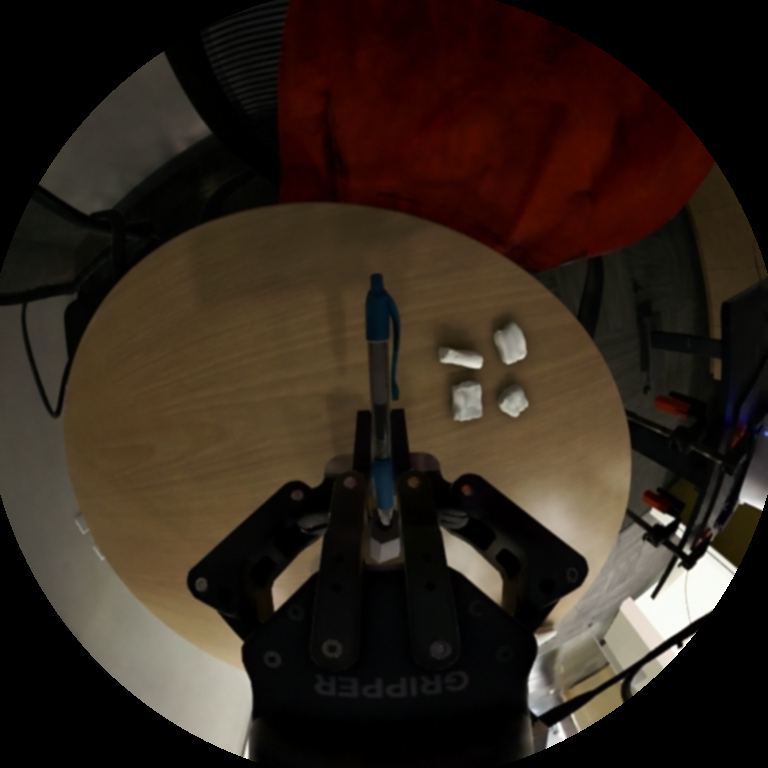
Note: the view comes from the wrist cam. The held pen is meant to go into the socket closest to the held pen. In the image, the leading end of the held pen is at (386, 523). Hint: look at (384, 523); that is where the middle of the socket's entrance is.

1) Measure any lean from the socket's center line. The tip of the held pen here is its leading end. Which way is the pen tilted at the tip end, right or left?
Right
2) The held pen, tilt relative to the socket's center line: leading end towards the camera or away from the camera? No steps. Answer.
Towards
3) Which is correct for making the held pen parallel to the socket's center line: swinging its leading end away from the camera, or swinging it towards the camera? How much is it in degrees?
Away, 14°
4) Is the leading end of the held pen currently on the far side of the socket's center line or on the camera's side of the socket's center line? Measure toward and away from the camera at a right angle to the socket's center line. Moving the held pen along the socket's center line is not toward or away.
Camera's side
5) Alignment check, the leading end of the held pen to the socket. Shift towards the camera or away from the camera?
Away
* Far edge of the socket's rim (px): (385, 516)
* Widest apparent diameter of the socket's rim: 17 px
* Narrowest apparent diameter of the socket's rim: 15 px
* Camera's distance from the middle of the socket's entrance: 19.0 cm
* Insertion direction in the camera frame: [-0.05, 0.82, 0.57]
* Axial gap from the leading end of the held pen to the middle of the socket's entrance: 11 mm
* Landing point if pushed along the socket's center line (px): (385, 530)
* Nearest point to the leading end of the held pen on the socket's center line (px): (385, 516)
